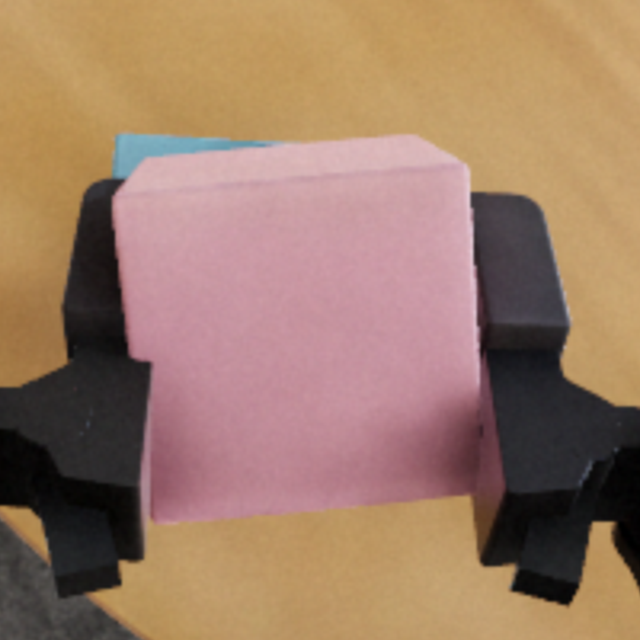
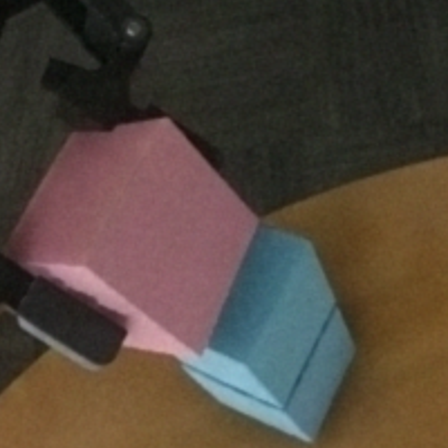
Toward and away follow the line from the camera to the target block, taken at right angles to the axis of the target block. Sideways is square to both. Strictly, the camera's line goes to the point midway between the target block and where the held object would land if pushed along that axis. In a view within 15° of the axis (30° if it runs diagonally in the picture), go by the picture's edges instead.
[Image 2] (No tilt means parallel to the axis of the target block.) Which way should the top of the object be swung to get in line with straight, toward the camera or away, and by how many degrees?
Toward the camera, 18°
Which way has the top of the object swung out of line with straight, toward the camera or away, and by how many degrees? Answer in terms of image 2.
Away from the camera, 18°
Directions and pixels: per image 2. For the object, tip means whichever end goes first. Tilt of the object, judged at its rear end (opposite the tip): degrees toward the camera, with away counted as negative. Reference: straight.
-18°
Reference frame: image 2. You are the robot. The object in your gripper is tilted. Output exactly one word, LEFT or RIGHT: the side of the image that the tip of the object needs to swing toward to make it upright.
LEFT
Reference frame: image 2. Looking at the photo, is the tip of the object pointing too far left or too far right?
It's pointing too far right.
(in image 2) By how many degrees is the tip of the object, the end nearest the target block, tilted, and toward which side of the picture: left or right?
9° to the right
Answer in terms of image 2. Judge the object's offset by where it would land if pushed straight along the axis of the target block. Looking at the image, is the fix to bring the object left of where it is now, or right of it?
The fix is to bring it right.
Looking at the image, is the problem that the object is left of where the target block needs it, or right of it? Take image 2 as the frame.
It's left of it.
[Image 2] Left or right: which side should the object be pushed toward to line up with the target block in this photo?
right
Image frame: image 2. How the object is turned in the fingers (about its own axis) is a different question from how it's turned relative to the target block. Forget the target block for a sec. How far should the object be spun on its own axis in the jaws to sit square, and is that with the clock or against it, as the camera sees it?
8 degrees with the clock
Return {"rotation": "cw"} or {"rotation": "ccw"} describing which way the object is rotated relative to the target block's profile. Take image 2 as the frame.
{"rotation": "ccw"}
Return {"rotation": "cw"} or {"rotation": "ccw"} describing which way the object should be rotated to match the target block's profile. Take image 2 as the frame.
{"rotation": "cw"}
